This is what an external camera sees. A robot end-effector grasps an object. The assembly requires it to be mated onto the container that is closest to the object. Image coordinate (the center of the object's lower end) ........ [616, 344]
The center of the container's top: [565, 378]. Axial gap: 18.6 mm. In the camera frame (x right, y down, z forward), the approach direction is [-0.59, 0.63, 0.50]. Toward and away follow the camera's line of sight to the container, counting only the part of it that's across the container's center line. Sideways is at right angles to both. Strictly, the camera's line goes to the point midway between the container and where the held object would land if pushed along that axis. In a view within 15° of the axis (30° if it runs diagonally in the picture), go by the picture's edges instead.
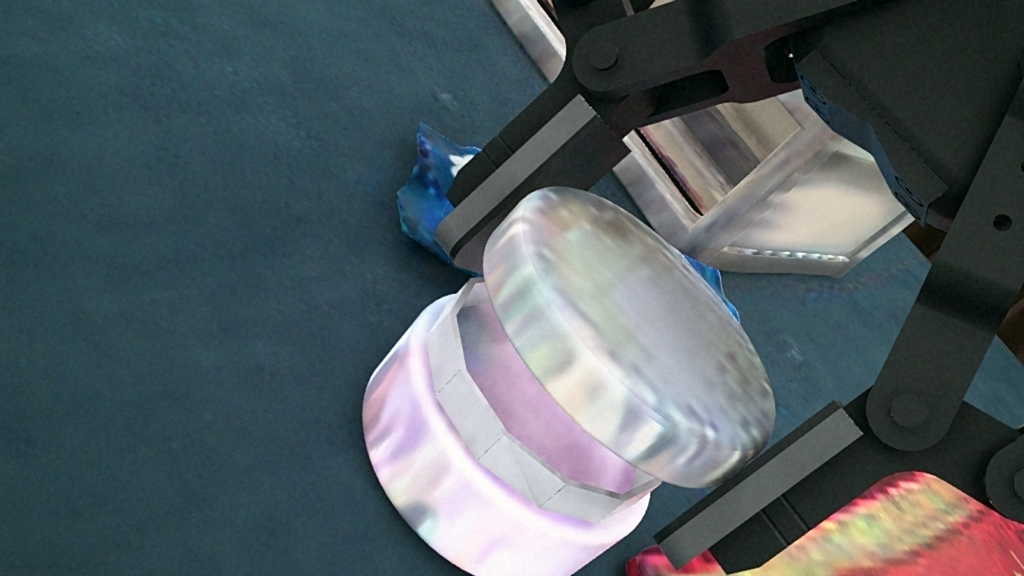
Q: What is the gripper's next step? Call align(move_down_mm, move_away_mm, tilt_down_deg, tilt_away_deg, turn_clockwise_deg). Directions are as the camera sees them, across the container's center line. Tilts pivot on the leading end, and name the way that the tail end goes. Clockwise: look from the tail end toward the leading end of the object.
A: align(-2.0, 9.6, 0, -3, 0)

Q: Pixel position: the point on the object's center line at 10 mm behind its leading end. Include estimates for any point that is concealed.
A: [655, 308]

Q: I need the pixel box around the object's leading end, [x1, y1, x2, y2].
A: [481, 220, 738, 490]

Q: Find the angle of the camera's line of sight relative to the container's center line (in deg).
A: 58°

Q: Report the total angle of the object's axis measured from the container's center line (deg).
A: 3°
